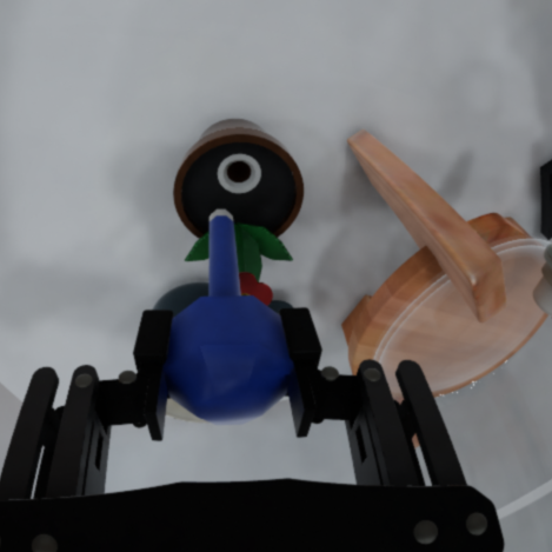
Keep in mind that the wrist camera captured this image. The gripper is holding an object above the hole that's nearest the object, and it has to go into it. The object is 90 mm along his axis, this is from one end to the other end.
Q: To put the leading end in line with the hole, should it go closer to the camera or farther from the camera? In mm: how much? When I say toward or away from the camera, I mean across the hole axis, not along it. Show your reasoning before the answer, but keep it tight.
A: Leading end at (220, 217), hole at (239, 174)
Gap along the axis ≈ 33.3 mm
Pushed straight in, it lands at (220, 183)
Its miss has a component of 7.9 px farther from the camera
Scale that way ≈ 1.78 px/mm
Offset = 7.9 / 1.78 = 4.4 mm
Answer: Closer, 4.4 mm
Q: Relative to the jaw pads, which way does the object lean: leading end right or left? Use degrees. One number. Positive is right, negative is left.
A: 0
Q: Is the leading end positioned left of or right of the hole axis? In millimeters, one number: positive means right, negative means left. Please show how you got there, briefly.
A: Leading end at (220, 217), hole at (239, 174)
Gap along the axis ≈ 33.3 mm
Pushed straight in, it lands at (220, 183)
Its miss has a component of 19.6 px left
Scale that way ≈ 1.98 px/mm
Offset = 19.6 / 1.98 = 9.9 mm
Answer: -9.9
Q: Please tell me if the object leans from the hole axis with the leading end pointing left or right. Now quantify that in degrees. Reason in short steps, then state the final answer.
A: Leading end at (220, 217)
50 mm back along its center line: (224, 298)
If it were straight, that would be at (222, 300)
The difference has a component of 2.7 px right
At about 3.15 px/mm, that's 2.7 / 3.15 = 0.9 mm
Its back end leans asin(0.9 / 50) = 1° that way, so its leading end points left
Answer: Left, 1°
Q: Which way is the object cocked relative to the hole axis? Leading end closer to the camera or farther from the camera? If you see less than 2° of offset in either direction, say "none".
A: none
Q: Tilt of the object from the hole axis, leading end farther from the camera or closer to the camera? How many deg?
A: Farther, 1°
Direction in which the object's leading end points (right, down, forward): [-0.03, -0.57, 0.82]
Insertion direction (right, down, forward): [-0.01, -0.58, 0.81]
